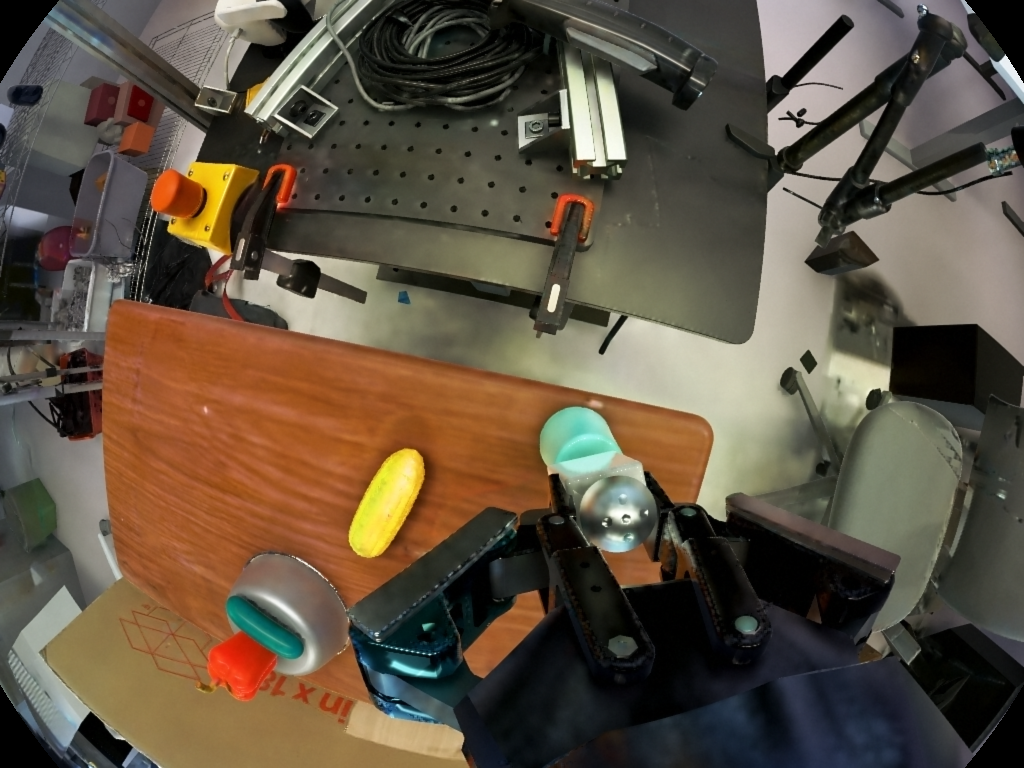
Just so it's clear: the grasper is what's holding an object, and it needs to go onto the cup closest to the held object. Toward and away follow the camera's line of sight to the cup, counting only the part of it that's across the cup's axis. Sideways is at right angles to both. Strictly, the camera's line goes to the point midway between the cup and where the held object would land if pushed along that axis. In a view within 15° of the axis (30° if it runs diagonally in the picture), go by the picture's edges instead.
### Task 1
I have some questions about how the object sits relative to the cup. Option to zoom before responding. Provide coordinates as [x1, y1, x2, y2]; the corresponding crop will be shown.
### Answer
[480, 420, 750, 690]
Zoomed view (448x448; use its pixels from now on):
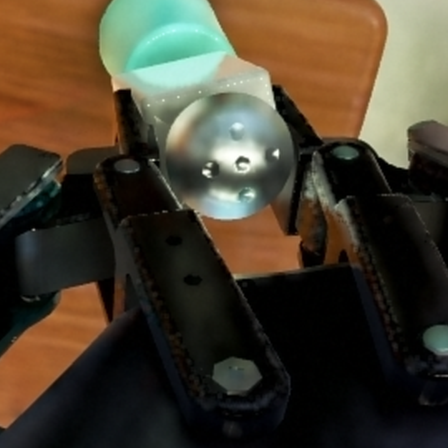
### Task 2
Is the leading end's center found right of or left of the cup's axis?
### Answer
Left
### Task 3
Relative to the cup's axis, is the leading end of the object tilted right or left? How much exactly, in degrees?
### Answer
Left, 5.8°
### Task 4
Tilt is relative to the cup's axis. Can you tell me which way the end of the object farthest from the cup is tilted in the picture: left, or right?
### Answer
Right
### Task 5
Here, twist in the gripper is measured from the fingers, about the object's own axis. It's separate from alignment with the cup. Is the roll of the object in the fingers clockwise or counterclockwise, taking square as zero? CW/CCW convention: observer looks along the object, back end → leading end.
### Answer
Counterclockwise
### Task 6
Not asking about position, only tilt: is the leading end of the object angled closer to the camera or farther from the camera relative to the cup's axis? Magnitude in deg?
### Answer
Farther, 11.5°
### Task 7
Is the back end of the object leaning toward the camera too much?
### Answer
Yes
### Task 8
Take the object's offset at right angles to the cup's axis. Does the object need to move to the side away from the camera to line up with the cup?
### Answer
No
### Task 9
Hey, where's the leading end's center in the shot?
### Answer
(179, 119)
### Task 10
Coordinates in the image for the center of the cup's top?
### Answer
(183, 82)
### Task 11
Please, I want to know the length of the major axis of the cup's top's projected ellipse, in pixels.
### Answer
118 px
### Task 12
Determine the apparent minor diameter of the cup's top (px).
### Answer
111 px
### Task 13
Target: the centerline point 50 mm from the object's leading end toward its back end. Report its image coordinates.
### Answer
(212, 143)
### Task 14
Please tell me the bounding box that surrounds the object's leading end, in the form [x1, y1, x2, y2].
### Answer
[110, 49, 245, 187]
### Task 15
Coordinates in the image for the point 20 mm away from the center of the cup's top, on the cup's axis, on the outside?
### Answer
(193, 101)
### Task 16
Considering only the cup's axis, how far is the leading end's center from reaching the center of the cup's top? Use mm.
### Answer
15.6 mm
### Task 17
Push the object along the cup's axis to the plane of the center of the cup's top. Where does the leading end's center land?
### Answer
(172, 103)
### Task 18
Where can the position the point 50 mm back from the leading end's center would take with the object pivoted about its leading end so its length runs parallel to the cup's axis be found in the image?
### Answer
(209, 189)
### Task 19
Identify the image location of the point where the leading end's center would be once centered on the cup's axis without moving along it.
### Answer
(191, 97)
